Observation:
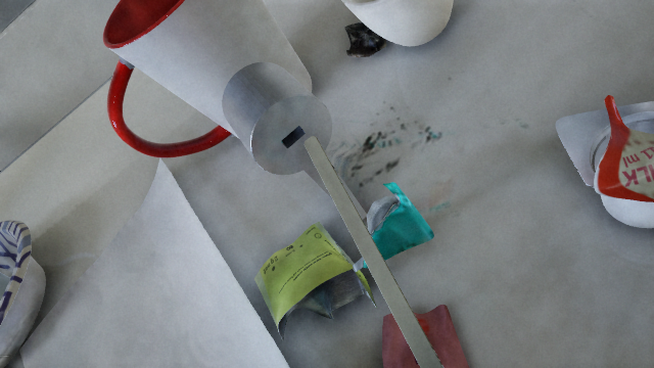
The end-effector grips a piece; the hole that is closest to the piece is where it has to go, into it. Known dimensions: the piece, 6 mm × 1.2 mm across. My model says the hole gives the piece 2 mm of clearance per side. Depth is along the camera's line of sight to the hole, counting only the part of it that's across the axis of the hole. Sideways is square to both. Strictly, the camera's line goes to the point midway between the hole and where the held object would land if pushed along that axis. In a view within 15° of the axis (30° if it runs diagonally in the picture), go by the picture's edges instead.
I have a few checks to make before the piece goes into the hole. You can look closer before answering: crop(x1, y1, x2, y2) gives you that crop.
crop(260, 100, 370, 210)
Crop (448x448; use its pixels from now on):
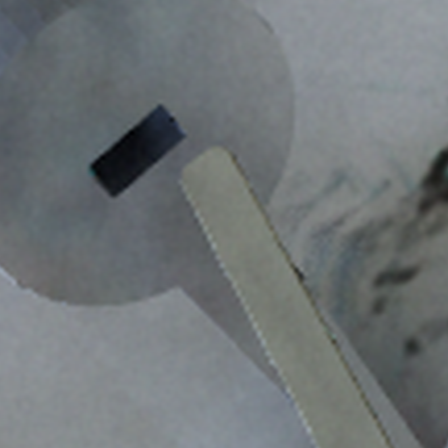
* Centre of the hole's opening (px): (137, 151)
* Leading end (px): (200, 157)
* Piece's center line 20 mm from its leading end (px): (278, 303)
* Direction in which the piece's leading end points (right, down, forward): [-0.39, -0.74, 0.55]
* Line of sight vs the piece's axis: 51 degrees
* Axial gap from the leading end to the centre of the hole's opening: 2.7 mm
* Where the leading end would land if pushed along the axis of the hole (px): (189, 145)
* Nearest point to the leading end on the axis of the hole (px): (148, 164)

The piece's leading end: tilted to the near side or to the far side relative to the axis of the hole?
Near side

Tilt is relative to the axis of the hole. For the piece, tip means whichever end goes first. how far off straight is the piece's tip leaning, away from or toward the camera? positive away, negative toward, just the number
-12°

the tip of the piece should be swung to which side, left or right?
left

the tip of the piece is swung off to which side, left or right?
right

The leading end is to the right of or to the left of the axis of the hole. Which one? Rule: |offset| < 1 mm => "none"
Right

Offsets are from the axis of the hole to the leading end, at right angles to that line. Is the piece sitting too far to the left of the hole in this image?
No

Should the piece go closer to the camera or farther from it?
Closer

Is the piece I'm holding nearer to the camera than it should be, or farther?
It's farther than it should be.
